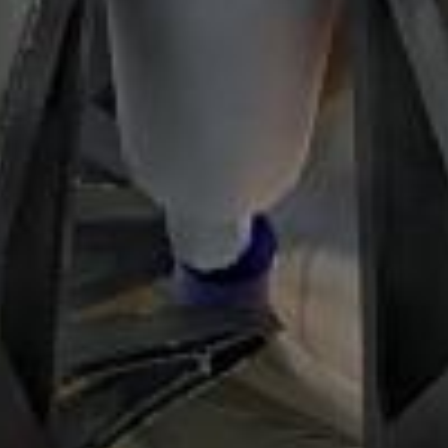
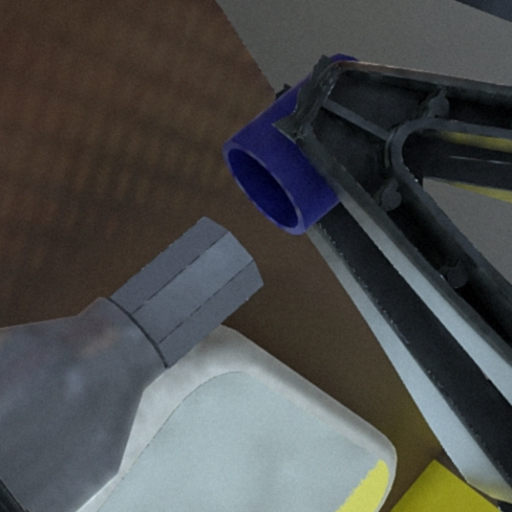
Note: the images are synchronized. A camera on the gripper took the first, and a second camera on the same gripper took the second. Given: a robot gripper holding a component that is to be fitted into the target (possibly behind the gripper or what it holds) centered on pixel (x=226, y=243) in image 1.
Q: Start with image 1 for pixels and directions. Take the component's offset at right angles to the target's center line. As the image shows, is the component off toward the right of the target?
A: No
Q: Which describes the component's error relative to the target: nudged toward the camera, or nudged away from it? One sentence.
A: It's nudged toward the camera.
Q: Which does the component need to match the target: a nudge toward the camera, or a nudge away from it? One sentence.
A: It needs a nudge away from the camera.
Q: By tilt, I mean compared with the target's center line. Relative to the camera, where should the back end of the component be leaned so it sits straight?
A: Away from the camera
